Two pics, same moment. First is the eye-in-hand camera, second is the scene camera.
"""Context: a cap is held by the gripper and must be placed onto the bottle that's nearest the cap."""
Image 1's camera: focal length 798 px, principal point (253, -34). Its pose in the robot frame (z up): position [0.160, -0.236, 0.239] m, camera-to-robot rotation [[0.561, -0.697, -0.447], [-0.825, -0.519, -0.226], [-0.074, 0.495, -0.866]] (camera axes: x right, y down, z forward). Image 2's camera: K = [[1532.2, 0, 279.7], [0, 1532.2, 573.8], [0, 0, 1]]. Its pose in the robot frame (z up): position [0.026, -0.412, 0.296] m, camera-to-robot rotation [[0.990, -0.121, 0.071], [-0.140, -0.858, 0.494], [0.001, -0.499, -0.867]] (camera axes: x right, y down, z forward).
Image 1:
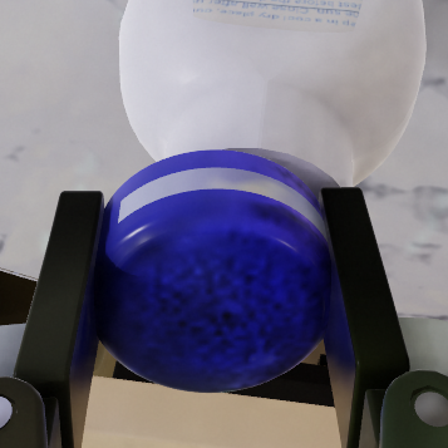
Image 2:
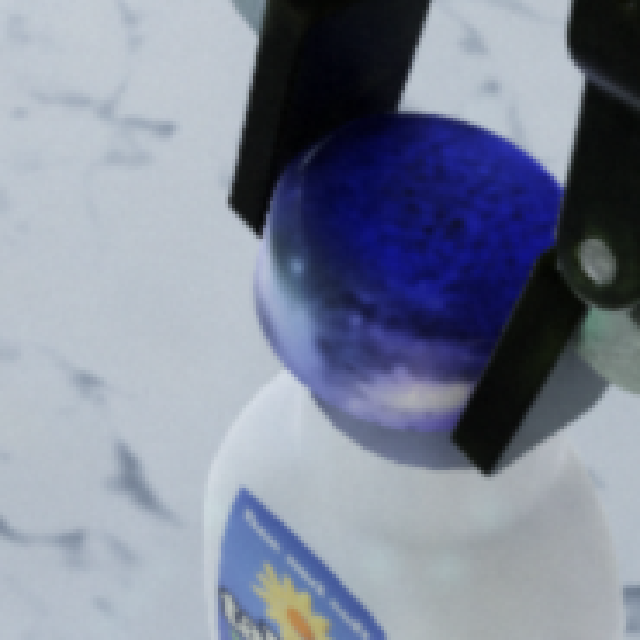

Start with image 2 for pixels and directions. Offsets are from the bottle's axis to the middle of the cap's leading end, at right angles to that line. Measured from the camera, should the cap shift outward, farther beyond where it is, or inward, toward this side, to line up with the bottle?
Inward
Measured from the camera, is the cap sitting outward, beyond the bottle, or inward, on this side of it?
Outward
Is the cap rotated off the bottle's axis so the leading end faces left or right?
left
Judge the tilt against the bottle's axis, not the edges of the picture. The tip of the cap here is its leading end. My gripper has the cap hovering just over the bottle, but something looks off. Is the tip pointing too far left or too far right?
Too far left.
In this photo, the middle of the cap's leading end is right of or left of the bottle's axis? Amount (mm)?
5.4 mm left
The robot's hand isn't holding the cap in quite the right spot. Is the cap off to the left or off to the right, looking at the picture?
It's off to the left.
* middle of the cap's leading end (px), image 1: (212, 241)
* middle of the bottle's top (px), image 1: (252, 224)
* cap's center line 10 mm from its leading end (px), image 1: (212, 285)
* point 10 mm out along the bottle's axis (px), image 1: (248, 271)
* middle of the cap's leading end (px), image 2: (406, 305)
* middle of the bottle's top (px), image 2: (441, 354)
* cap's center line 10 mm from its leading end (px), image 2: (425, 254)
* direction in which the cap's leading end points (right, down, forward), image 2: [-0.16, 0.47, 0.86]
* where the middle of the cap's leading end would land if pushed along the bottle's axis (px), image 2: (403, 325)
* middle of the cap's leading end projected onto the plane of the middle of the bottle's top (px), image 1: (215, 223)
